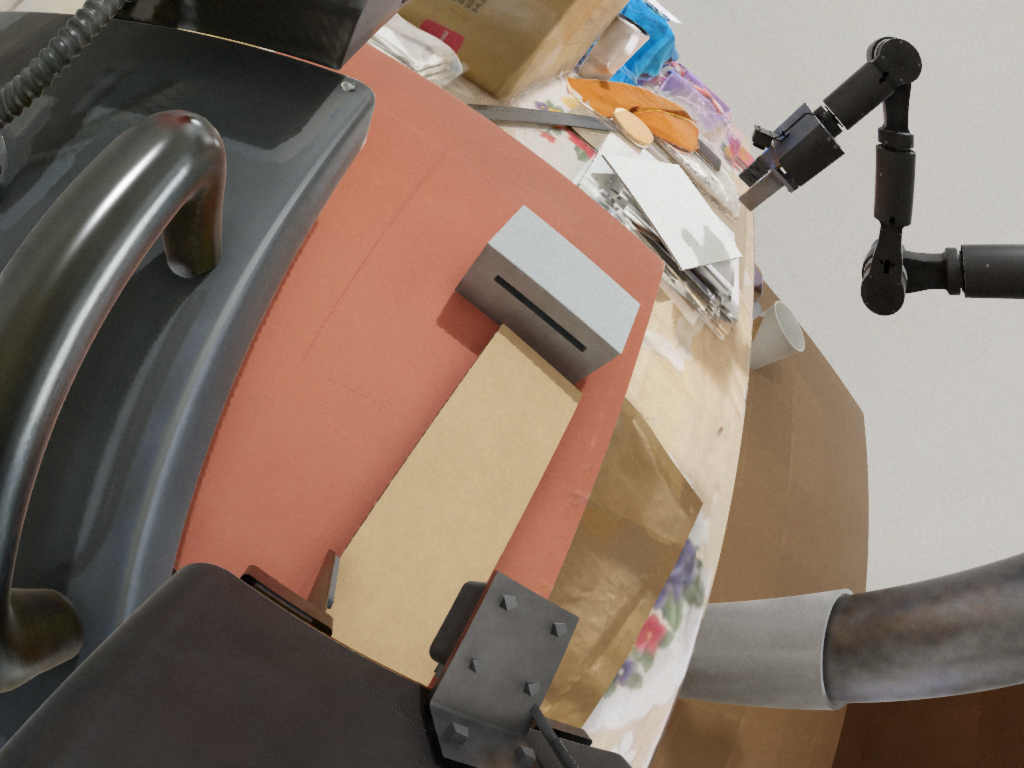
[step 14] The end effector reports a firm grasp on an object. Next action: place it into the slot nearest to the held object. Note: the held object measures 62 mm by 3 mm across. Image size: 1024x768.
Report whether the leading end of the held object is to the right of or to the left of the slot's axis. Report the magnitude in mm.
right, 13.9 mm

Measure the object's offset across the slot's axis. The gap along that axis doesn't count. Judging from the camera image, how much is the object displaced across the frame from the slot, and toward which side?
13.9 mm toward the right

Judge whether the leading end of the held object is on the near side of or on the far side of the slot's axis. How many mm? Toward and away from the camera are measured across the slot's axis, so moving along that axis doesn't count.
far side, 20.3 mm

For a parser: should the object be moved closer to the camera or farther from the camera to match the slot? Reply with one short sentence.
It should be moved closer to the camera.

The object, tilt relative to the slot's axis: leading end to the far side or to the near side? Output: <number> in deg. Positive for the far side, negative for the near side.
-1

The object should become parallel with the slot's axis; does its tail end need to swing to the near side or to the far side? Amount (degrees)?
near side, 1°

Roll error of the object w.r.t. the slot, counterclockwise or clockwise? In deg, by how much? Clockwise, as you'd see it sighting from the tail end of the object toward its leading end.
clockwise, 3°

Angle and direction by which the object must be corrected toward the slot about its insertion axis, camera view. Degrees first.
3° counterclockwise

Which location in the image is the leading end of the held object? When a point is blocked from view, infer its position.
(543, 360)

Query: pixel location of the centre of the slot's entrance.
(541, 314)

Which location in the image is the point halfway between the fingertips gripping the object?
(390, 617)

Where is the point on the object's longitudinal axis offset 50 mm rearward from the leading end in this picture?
(503, 427)

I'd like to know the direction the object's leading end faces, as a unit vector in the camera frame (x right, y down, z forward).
[0.44, -0.70, 0.56]

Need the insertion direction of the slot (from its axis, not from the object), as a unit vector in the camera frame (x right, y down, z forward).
[0.42, -0.70, 0.58]

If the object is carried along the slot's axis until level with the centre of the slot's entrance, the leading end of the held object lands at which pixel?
(550, 347)
